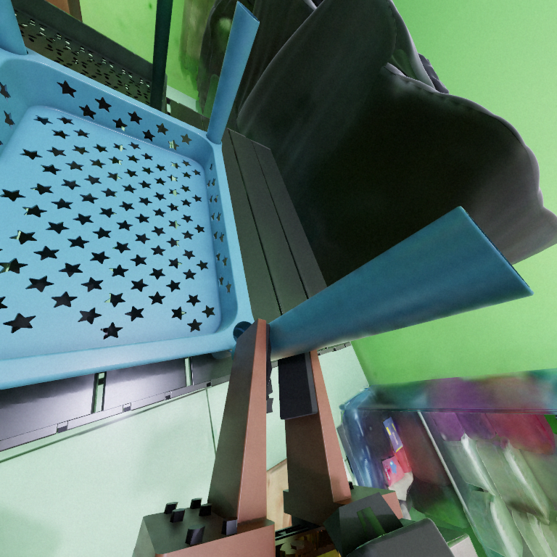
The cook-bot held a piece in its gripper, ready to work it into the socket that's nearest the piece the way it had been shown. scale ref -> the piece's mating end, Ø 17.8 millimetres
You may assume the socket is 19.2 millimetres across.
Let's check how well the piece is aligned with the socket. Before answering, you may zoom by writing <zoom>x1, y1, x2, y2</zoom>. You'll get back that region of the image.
<zoom>180, 290, 300, 410</zoom>
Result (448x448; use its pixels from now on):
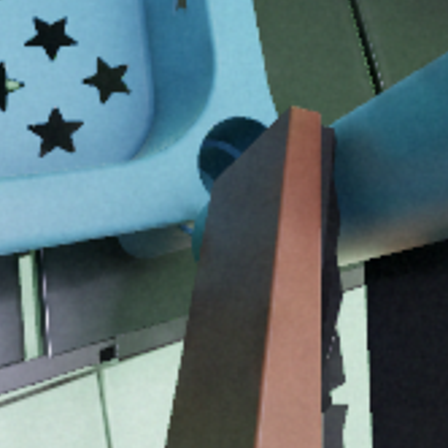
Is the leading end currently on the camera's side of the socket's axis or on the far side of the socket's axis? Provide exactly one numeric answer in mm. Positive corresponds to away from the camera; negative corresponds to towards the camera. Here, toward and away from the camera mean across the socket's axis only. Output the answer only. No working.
-11
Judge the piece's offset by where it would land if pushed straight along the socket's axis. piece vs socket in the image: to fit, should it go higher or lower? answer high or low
high
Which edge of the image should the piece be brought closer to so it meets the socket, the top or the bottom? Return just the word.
top
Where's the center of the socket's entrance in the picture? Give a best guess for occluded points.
[243, 162]
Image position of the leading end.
[234, 240]
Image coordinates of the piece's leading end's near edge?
[193, 265]
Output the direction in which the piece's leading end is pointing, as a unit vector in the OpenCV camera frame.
[-0.53, 0.46, 0.71]
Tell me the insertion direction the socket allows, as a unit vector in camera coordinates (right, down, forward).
[-0.52, 0.46, 0.71]
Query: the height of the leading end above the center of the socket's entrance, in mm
5
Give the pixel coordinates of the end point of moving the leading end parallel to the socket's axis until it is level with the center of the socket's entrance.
[224, 245]
